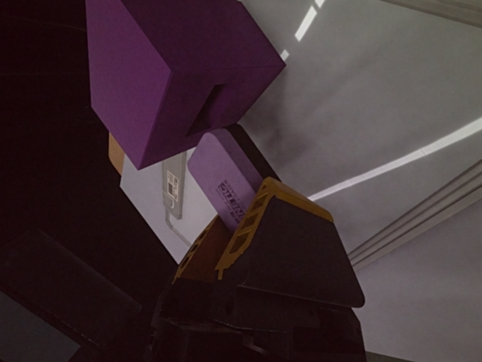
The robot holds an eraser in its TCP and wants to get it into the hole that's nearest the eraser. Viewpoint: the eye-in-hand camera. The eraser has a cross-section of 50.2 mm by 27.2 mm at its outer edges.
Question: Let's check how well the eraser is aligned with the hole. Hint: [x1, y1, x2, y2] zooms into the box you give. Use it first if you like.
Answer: [100, 50, 300, 250]
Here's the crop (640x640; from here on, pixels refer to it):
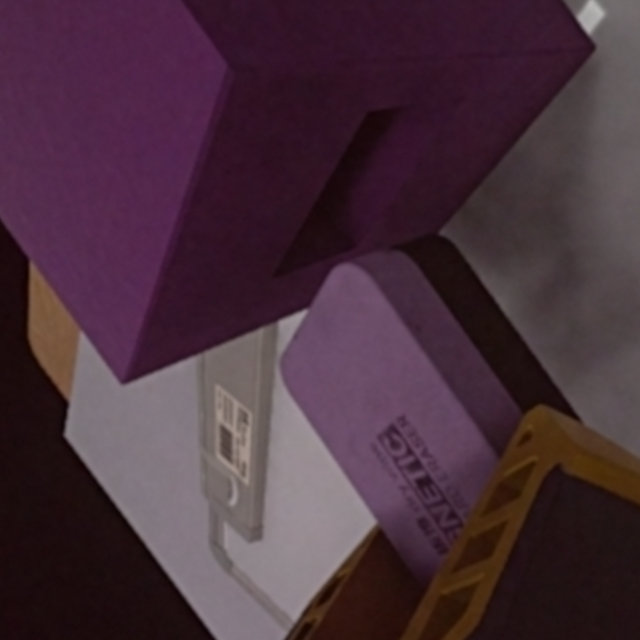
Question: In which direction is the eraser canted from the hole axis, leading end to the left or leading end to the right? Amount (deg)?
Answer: 0 degrees
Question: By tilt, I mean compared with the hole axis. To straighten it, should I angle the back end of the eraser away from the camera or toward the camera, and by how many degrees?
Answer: Away from the camera, 4 degrees
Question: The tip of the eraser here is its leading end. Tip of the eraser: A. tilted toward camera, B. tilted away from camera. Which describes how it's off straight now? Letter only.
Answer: B
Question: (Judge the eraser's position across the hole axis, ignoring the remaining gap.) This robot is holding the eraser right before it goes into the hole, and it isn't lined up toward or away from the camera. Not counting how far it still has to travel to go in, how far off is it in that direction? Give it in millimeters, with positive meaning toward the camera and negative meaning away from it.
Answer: -11.4 mm
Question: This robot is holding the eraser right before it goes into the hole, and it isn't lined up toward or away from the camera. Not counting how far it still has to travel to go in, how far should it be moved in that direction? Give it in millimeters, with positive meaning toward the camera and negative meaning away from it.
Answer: +11.4 mm
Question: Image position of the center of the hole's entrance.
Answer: (360, 195)
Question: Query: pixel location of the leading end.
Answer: (346, 294)
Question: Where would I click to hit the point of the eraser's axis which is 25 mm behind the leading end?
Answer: (407, 380)
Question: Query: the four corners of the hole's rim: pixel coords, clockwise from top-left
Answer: (368, 109), (465, 96), (355, 249), (270, 279)
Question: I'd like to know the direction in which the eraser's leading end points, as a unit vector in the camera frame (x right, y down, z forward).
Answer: [-0.58, -0.81, 0.06]
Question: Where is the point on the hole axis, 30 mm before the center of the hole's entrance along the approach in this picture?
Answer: (441, 307)
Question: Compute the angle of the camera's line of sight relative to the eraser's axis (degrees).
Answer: 72
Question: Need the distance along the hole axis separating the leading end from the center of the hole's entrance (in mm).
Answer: 12.5
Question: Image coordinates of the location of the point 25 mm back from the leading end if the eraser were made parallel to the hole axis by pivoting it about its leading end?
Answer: (408, 380)
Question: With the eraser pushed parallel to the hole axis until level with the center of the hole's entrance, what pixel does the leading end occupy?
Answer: (315, 251)
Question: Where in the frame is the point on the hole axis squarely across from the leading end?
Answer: (394, 242)
